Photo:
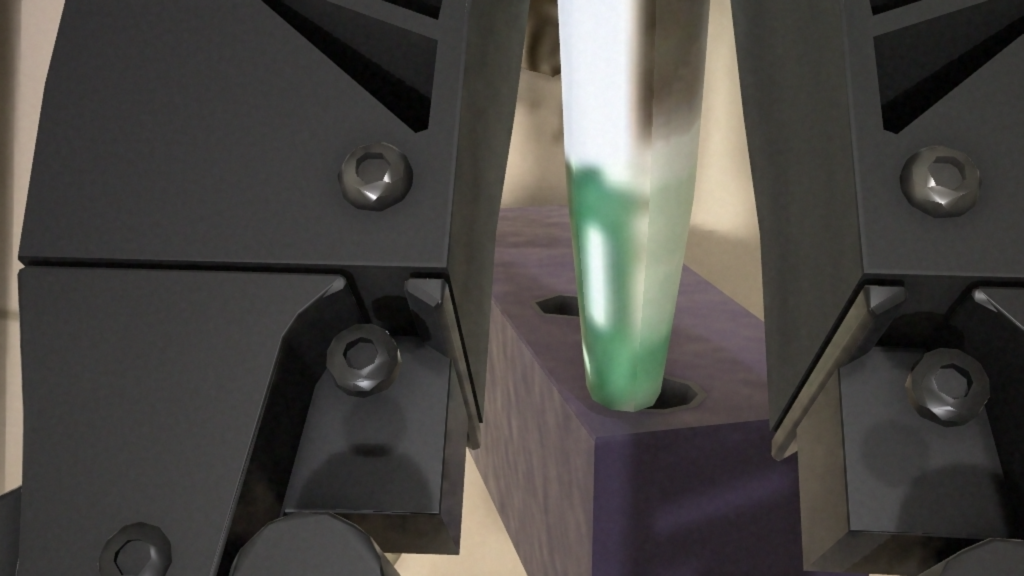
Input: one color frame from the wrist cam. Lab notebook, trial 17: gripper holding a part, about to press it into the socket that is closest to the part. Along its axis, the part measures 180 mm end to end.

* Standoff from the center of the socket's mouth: 2.5 mm

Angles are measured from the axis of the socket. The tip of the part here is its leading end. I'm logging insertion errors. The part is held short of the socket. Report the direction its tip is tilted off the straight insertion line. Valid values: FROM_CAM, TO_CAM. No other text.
FROM_CAM

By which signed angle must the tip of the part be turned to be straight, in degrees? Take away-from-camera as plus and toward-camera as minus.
-23.4°

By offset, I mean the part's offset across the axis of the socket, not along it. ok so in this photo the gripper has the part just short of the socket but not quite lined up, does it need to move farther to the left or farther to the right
farther to the right
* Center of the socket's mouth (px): [648, 392]

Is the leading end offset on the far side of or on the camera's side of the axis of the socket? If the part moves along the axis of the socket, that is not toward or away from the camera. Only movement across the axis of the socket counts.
Camera's side

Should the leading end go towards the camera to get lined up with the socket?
No
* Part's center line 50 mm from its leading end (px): [631, 30]
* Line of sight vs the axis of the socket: 67.6°
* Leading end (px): [623, 392]
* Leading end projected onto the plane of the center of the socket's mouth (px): [623, 410]
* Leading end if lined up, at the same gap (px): [649, 375]
